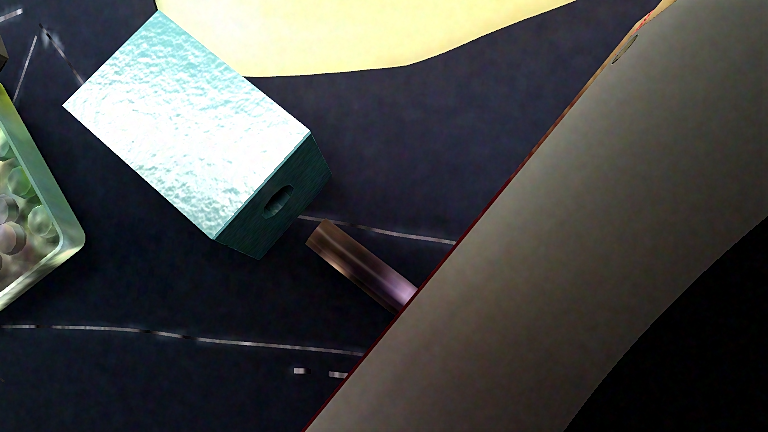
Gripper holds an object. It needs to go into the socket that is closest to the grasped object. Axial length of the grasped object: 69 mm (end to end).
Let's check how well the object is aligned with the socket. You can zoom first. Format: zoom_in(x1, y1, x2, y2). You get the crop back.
zoom_in(230, 120, 420, 310)
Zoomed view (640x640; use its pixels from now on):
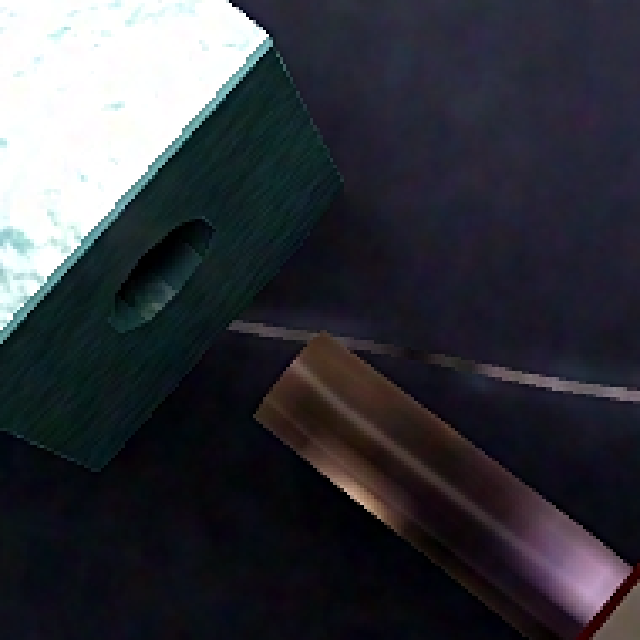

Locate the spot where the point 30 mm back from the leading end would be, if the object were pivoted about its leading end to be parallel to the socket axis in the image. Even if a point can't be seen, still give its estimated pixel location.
(538, 586)

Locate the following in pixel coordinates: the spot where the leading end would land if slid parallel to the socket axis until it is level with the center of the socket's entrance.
(179, 282)

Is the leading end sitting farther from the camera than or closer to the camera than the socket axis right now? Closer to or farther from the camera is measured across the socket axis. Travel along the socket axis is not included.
farther

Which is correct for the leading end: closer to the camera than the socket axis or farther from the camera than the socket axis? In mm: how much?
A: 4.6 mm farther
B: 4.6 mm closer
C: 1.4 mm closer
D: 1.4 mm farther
A

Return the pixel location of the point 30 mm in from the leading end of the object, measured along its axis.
(546, 576)

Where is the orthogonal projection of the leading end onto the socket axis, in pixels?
(275, 371)

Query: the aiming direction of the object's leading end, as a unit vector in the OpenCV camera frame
[-0.79, -0.62, 0.01]

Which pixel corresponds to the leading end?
(289, 375)

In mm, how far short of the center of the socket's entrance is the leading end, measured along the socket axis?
13.9 mm

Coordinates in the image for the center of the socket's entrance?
(162, 275)

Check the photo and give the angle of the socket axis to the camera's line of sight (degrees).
70°

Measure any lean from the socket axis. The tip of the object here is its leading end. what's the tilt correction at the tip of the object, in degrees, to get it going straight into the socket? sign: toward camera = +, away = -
-9°

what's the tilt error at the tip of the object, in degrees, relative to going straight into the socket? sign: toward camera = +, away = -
+9°
